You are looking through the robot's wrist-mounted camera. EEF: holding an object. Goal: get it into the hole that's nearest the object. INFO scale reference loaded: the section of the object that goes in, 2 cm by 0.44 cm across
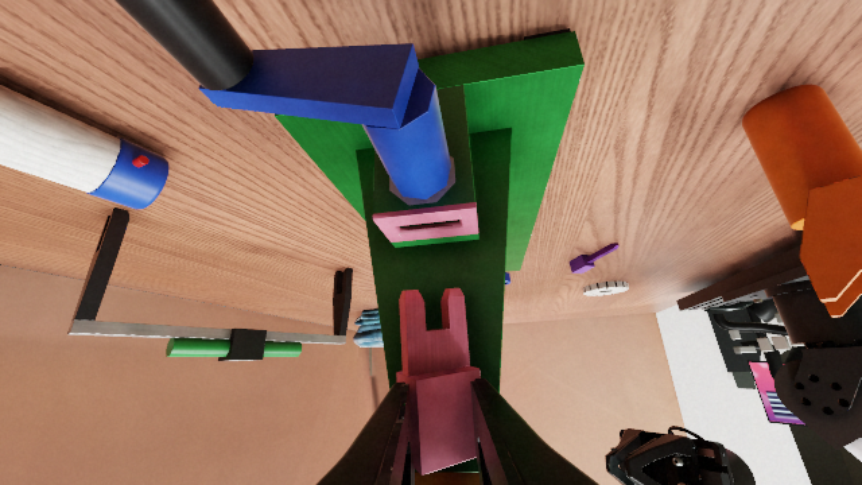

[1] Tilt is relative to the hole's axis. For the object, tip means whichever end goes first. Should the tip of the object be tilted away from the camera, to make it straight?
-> Yes
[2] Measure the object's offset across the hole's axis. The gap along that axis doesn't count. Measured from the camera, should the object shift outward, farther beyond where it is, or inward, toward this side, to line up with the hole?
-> Outward
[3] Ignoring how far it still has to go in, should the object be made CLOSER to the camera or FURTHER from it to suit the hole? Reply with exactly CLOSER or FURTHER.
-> FURTHER
